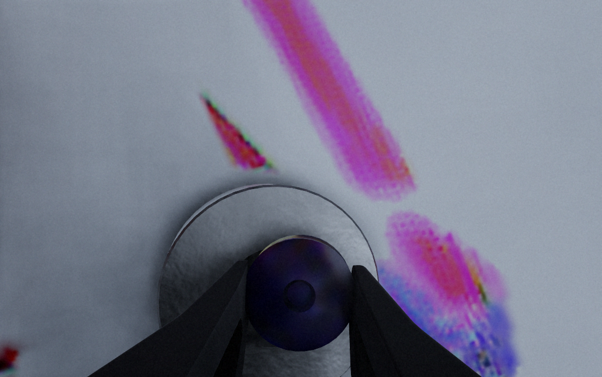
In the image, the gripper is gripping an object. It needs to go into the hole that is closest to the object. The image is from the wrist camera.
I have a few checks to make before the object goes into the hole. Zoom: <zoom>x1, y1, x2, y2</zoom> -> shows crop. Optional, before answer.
<zoom>180, 137, 420, 377</zoom>
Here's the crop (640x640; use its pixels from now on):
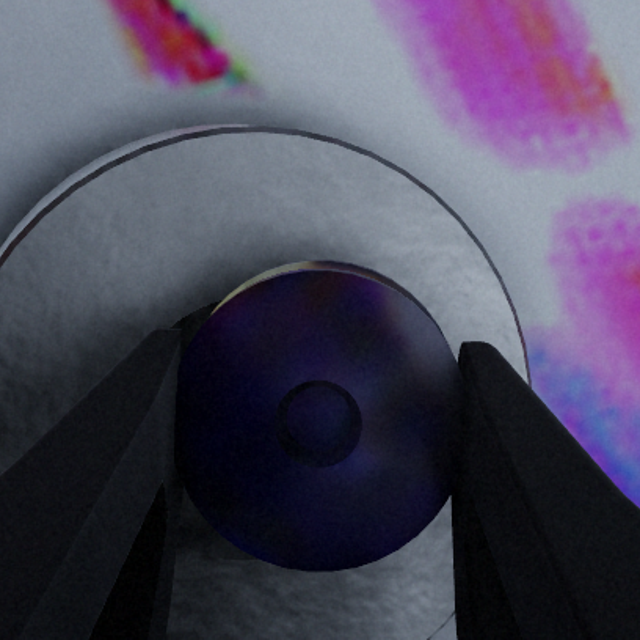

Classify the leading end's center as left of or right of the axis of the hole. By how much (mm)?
5.7 mm right

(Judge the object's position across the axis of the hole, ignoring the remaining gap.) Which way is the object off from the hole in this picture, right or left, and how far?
Right, 5.7 mm
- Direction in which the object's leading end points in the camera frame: [0.02, 0.00, 1.00]
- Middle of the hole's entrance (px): (252, 428)
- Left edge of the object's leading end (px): (183, 395)
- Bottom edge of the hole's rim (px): (253, 560)
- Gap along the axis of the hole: 8.0 mm

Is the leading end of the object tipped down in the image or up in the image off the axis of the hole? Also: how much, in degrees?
1 degree down

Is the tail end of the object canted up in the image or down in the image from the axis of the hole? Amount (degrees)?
1 degree up
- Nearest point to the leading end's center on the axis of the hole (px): (265, 449)

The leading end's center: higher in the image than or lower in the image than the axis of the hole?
Higher

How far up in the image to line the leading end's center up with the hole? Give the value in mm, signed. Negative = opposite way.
-5.1
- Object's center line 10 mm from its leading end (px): (318, 420)

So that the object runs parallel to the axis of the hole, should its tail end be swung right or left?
Right

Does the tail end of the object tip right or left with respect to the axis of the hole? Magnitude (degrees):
14 degrees left
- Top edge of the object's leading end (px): (321, 258)
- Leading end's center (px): (321, 395)
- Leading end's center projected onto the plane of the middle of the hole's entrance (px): (304, 378)
